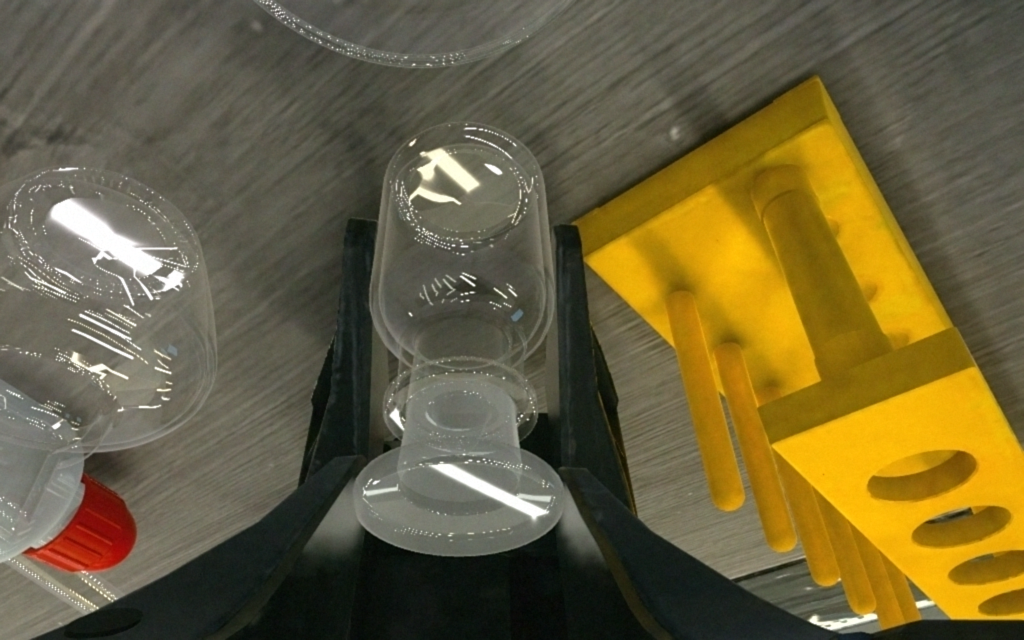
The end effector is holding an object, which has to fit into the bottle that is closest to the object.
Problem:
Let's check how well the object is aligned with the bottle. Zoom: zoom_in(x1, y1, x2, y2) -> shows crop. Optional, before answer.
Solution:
zoom_in(380, 300, 640, 560)
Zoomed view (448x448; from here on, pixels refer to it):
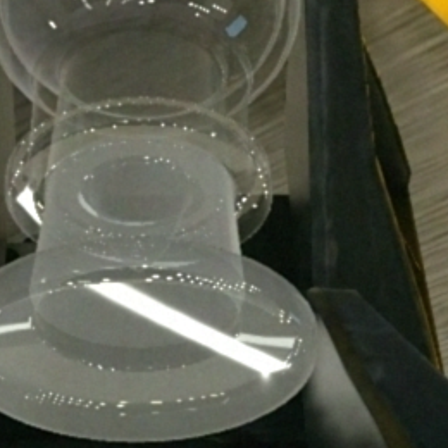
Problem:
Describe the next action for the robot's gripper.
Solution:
Move the object 8.4 mm away from the viewer. Then guide it straight in.
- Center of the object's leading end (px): [140, 189]
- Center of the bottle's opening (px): [139, 203]
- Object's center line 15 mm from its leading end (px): [137, 303]
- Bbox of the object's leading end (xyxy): [48, 133, 232, 240]
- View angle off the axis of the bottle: 56°
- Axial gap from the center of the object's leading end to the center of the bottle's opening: 3.8 mm
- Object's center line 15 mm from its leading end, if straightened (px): [139, 303]
